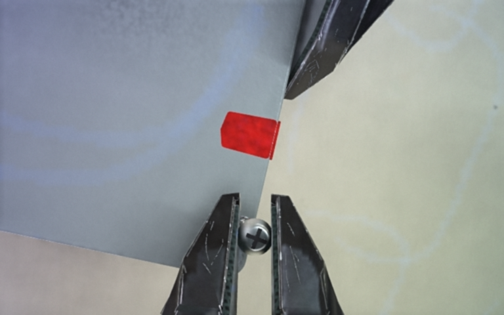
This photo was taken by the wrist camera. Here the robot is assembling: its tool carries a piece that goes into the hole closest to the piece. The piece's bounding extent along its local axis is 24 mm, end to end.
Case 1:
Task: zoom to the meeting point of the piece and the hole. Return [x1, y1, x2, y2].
[150, 155, 310, 315]
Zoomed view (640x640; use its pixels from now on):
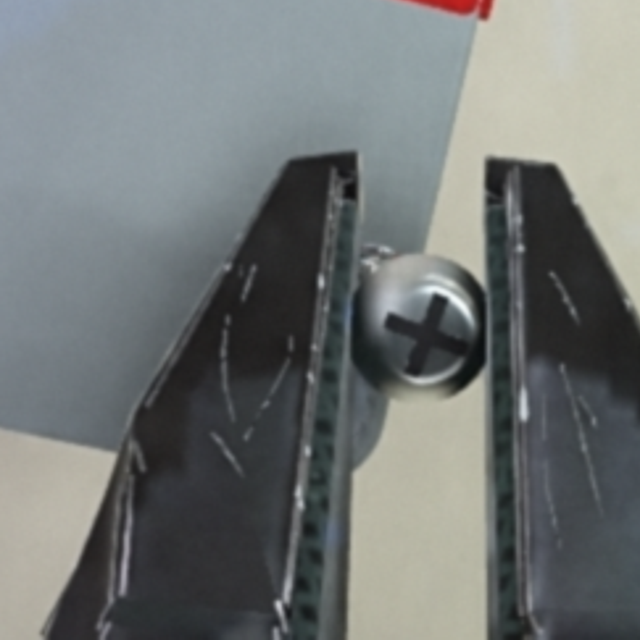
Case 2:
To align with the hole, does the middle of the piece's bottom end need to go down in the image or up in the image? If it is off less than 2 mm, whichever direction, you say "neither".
down
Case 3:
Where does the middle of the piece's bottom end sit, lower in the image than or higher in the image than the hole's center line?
higher
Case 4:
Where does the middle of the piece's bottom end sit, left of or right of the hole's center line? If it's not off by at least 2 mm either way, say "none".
right
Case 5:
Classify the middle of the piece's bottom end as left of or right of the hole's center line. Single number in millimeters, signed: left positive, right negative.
-3.9
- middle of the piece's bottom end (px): (368, 278)
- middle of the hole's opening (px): (299, 402)
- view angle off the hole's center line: 11 deg
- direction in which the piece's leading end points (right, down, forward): [-0.13, 0.01, 0.99]
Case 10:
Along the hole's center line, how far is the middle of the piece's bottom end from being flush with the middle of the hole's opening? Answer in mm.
Hard to tell when looking along the axis: about 0 to 8 mm. A side view would help.
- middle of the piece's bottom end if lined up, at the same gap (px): (301, 406)
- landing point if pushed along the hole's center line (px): (365, 275)
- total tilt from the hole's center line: 1 deg
